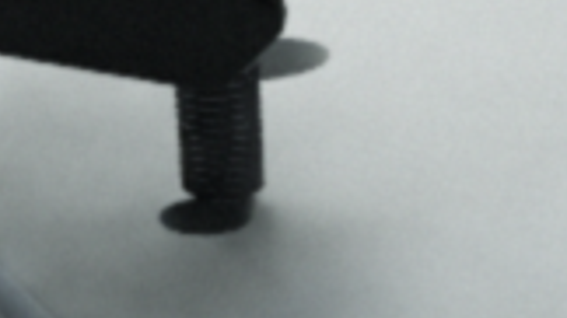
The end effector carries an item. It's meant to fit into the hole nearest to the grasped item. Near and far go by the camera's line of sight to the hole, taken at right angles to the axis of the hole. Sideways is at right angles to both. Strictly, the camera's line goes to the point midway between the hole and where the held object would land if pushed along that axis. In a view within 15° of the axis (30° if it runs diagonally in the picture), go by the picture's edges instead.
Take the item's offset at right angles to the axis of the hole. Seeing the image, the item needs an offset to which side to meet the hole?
The left
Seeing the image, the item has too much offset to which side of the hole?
The right
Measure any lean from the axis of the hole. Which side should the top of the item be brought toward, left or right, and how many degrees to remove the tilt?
Left, 4°
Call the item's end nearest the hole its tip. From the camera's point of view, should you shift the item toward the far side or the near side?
The near side
